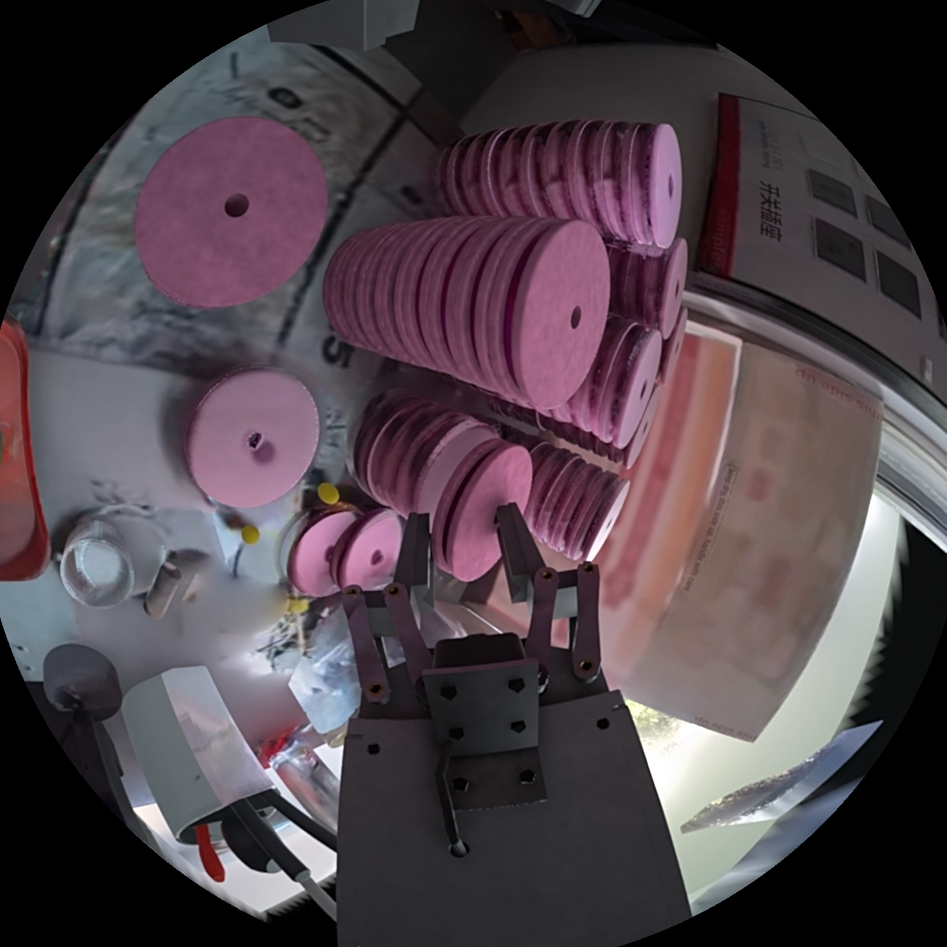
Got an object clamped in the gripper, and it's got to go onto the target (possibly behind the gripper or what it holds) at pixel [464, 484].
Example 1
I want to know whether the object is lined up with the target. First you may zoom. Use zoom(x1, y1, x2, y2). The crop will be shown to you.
zoom(320, 370, 610, 660)
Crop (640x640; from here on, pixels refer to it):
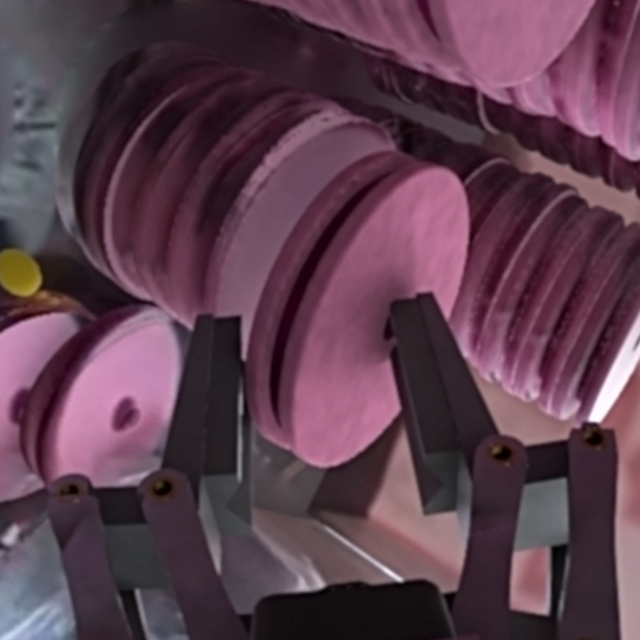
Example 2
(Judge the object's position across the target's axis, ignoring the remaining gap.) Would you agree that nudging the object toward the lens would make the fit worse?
Yes
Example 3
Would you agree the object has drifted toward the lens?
Yes
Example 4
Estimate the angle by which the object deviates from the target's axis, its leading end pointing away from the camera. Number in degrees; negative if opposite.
-1
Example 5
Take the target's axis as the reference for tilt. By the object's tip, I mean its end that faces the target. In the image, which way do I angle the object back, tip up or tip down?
Tip up
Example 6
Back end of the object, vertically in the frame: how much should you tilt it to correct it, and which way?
6°, down
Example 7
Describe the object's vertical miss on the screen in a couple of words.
Too far down
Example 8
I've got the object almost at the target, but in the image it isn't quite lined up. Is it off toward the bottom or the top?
bottom
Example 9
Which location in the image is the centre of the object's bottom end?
[346, 301]
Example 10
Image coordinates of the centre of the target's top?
[319, 252]
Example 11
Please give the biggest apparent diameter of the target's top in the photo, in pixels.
280 px
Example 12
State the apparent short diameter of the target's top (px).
144 px
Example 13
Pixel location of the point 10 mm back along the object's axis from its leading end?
[376, 314]
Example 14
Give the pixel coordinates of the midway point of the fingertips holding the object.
[318, 337]
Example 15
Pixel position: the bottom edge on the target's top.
[248, 372]
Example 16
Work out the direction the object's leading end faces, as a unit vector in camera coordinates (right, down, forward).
[-0.82, -0.33, 0.47]
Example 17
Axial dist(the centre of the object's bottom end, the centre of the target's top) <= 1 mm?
no
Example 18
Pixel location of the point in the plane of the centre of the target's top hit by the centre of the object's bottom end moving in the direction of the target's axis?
[281, 262]
